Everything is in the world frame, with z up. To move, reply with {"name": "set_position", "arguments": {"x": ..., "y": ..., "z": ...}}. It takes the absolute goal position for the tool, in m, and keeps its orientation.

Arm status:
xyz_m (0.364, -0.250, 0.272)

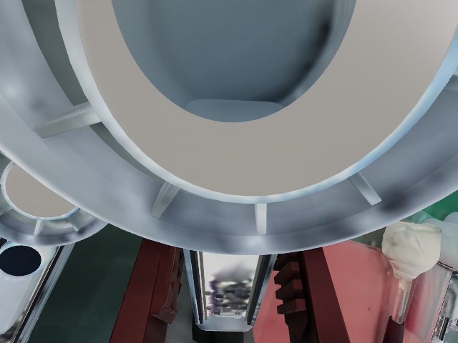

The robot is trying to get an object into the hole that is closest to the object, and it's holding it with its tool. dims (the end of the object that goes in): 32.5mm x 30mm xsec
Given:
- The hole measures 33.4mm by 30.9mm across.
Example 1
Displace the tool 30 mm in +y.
{"name": "set_position", "arguments": {"x": 0.364, "y": -0.220, "z": 0.272}}
